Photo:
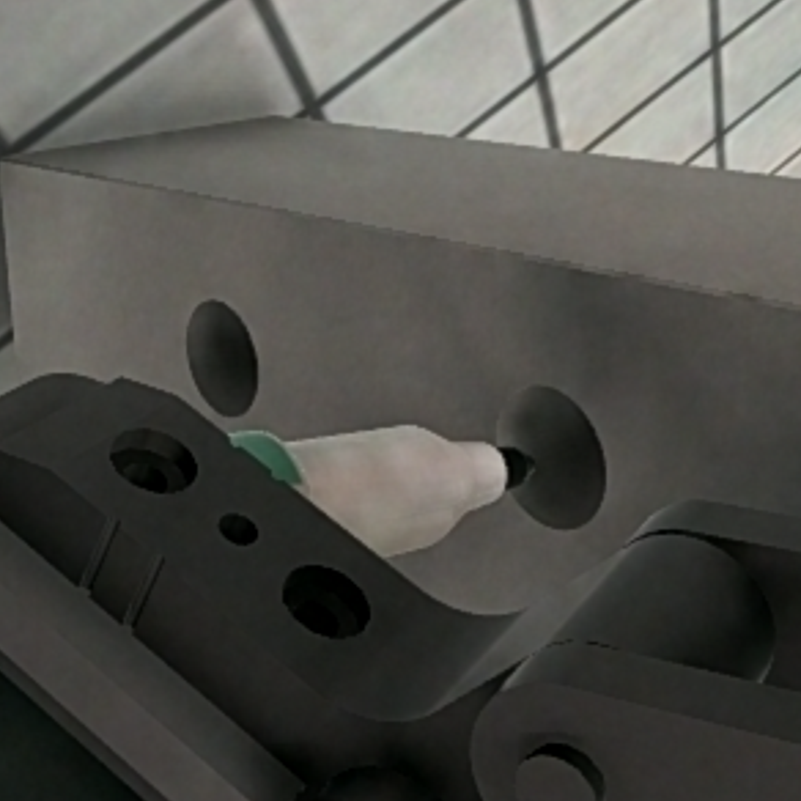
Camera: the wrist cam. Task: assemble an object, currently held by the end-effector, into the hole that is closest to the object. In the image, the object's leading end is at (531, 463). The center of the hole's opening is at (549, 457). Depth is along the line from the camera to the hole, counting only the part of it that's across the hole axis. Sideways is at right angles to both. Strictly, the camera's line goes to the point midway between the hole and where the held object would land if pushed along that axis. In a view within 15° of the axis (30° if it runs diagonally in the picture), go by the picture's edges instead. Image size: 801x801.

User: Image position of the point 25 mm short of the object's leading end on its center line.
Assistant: (347, 499)

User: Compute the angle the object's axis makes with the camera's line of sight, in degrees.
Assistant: 45 deg

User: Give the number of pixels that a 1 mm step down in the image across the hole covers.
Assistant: 9.7

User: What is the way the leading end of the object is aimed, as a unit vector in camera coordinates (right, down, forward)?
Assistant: [0.73, -0.03, 0.68]

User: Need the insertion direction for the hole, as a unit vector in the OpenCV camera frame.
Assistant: [0.71, -0.16, 0.68]

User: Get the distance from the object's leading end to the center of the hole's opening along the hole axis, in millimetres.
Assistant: 0.4 mm

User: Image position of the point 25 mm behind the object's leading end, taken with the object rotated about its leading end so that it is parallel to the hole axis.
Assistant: (352, 533)

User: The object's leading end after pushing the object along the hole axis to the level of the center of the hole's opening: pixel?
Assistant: (534, 461)

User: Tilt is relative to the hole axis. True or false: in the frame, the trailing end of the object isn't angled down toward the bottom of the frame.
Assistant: True

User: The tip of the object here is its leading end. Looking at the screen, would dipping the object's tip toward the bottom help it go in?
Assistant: No

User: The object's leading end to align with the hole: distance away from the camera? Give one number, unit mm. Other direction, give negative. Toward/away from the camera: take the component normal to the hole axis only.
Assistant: -2.3
